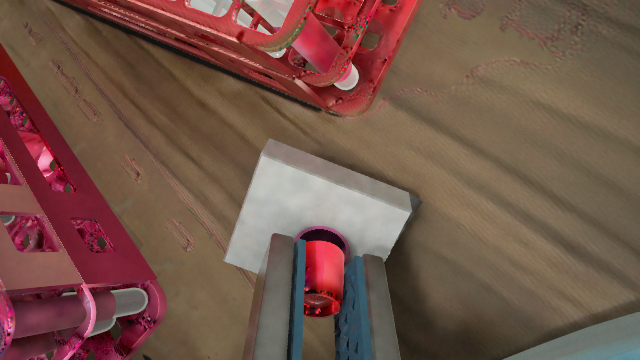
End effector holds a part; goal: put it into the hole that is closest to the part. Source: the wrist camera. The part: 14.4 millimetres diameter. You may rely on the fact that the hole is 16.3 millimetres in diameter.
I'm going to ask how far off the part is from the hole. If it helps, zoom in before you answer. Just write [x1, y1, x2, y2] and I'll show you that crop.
[250, 160, 430, 340]
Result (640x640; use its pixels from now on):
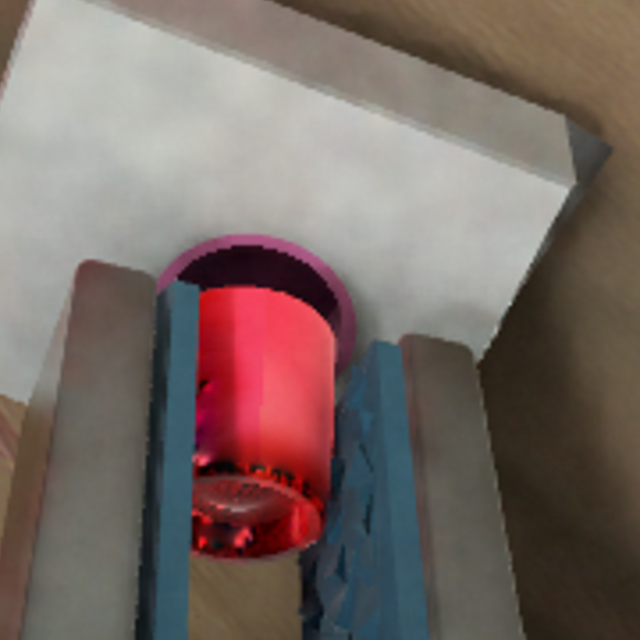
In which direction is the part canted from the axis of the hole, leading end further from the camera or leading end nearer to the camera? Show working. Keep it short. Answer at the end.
Leading end at (245, 339)
10 mm back along its center line: (238, 446)
If it were straight, that would be at (233, 412)
The difference has a component of 38.1 px further from the camera
At about 10.8 px/mm, that's 38.1 / 10.8 = 3.5 mm
Its rear end leans asin(3.5 / 10) = 20° that way, so its leading end points nearer to the camera
=> Nearer
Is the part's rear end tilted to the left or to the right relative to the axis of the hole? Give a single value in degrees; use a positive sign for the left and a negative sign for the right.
-5
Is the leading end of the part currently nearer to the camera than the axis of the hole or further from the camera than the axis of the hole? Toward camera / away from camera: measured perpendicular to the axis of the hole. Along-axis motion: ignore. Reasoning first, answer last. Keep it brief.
Leading end at (245, 339), hole at (251, 325)
Gap along the axis ≈ 13.4 mm
Pushed straight in, it lands at (259, 254)
Its miss has a component of 70.7 px nearer to the camera
Scale that way ≈ 9.6 px/mm
Offset = 70.7 / 9.6 = 7.4 mm
=> Nearer
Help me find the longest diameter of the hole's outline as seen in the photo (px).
182
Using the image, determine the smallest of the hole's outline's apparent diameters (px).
153
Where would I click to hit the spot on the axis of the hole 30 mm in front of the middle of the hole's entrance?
(215, 548)
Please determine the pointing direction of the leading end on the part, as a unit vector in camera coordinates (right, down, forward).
[0.05, -0.71, 0.70]
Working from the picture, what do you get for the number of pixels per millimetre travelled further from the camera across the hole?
9.4
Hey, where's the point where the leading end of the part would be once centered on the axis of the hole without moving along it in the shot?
(237, 413)
